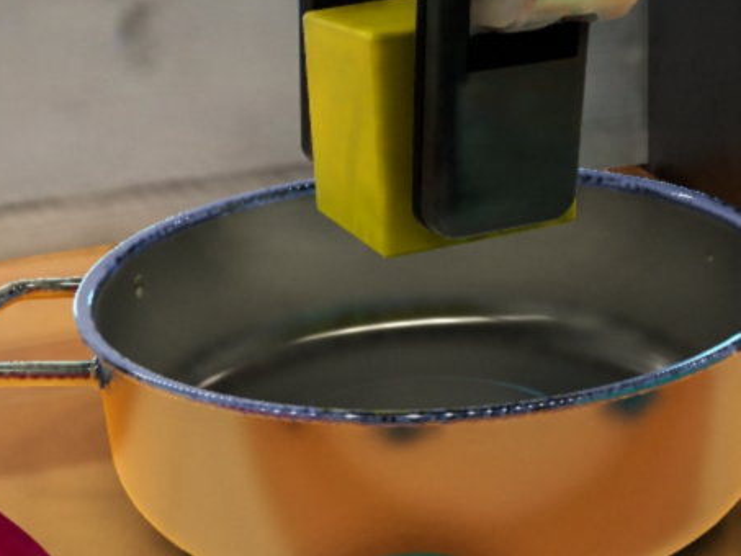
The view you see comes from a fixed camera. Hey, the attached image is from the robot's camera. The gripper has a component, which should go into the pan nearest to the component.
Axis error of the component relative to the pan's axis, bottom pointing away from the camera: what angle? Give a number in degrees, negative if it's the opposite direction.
0
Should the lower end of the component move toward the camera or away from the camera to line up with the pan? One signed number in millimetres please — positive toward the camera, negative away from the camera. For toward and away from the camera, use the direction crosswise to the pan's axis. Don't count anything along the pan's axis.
6.8
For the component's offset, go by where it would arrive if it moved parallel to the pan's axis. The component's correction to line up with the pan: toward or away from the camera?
Toward
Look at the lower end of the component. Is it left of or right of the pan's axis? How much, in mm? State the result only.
3.4 mm right
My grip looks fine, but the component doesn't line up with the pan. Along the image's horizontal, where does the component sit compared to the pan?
To the right of it.
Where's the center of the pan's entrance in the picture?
(417, 259)
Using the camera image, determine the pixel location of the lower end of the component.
(440, 217)
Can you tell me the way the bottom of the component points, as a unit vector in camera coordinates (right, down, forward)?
[0.12, 0.92, 0.38]
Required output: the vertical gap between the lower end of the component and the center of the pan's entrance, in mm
4.0
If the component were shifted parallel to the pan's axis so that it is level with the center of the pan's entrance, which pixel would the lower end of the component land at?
(441, 242)
